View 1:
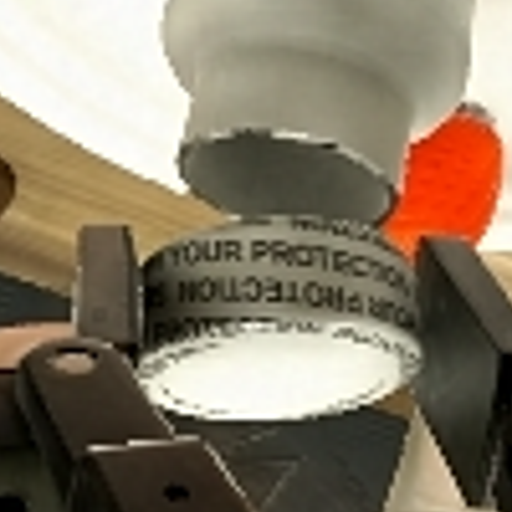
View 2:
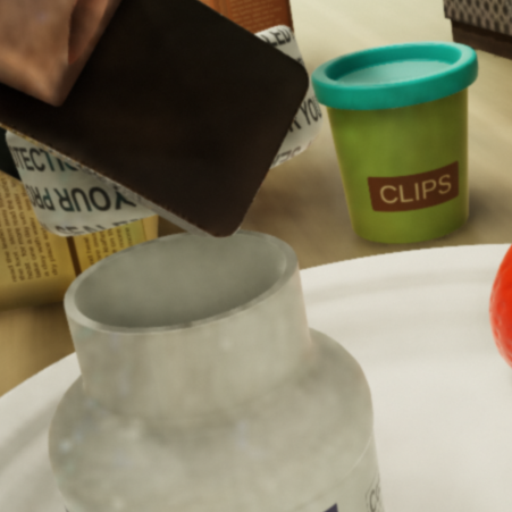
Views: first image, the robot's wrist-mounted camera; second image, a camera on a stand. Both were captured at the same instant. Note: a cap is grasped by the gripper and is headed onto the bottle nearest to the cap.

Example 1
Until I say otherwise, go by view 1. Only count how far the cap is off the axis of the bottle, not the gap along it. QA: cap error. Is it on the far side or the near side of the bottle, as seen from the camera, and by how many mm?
Far side, 3.9 mm
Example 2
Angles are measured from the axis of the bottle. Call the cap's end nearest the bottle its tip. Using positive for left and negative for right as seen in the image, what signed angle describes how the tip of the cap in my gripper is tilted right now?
15°
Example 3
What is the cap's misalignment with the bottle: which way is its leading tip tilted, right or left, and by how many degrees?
Left, 15 degrees
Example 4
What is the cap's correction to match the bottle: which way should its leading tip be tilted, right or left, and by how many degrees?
Right, 15 degrees
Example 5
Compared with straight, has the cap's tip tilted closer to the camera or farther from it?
Farther from the camera.
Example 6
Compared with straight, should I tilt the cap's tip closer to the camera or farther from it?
Closer to the camera.
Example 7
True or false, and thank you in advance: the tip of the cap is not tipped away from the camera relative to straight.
False
